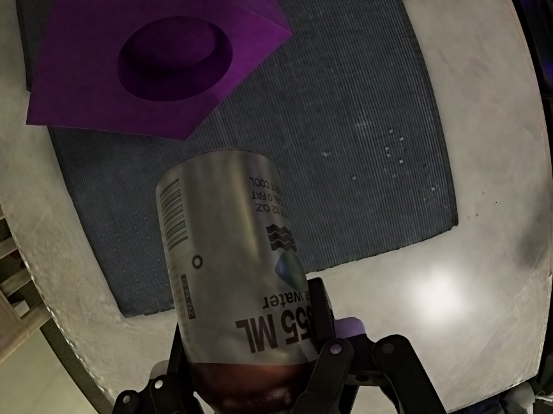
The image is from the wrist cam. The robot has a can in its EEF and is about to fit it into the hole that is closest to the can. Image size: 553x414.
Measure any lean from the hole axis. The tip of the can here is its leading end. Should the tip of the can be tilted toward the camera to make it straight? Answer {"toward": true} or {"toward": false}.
{"toward": true}

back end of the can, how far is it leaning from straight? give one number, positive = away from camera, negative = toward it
-4°

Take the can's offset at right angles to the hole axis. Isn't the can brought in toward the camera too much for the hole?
No

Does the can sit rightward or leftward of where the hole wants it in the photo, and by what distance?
Rightward, 11.5 mm

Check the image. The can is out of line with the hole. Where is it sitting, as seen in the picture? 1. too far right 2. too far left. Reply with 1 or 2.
1

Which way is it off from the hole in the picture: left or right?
Right
